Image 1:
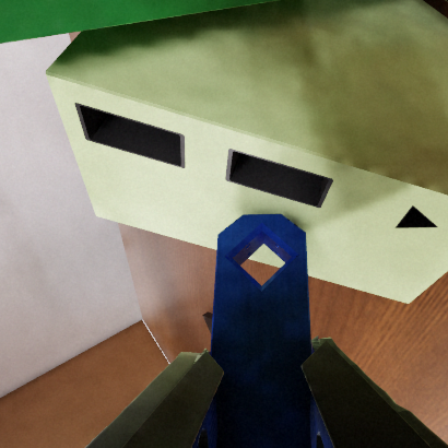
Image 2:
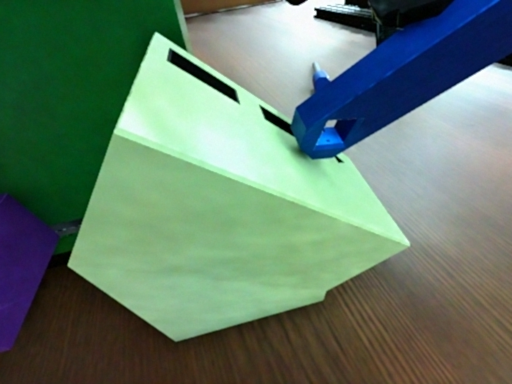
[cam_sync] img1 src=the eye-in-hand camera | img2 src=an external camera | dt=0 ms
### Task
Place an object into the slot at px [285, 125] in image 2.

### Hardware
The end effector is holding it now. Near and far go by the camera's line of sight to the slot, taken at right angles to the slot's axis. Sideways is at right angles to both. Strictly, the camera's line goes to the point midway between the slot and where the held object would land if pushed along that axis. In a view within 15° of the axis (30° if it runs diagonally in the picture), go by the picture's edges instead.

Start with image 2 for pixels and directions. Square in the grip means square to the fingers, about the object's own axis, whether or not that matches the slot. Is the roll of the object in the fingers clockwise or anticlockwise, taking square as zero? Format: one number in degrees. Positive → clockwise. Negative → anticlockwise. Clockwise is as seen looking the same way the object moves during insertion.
-2
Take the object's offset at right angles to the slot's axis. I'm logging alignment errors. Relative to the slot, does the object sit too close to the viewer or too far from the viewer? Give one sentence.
It sits too close to the viewer.
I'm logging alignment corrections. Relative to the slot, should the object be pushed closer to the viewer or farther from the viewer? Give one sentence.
It should be pushed farther from the viewer.
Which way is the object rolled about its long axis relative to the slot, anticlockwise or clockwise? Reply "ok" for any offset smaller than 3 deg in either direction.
Anticlockwise
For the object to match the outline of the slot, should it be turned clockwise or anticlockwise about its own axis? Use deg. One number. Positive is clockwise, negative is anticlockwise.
10
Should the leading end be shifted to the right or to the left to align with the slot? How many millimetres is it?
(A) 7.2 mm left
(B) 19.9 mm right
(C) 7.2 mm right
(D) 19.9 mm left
A
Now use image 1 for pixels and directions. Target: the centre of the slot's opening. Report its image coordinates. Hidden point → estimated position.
(277, 179)
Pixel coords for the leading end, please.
(263, 222)
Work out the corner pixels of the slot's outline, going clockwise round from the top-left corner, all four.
(232, 150), (329, 179), (317, 206), (229, 180)
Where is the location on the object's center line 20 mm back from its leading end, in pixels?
(262, 313)
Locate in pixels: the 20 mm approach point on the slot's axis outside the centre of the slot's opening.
(250, 269)
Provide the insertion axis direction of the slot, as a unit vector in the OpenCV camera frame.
[0.19, -0.80, 0.57]
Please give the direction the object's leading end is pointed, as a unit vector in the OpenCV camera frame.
[-0.04, -0.88, 0.48]
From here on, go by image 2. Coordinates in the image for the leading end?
(301, 143)
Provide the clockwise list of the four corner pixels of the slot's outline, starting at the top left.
(260, 105), (300, 130), (308, 145), (266, 120)
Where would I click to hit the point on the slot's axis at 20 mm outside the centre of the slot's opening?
(330, 71)
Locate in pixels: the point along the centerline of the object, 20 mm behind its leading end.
(369, 98)
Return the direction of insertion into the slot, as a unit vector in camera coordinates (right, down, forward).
[-0.58, 0.62, 0.52]
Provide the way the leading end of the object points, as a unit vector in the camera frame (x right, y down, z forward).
[-0.77, 0.47, 0.42]
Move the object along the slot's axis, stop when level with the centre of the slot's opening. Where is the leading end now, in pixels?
(295, 149)
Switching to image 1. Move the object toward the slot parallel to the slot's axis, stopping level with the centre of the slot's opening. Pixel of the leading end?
(265, 214)
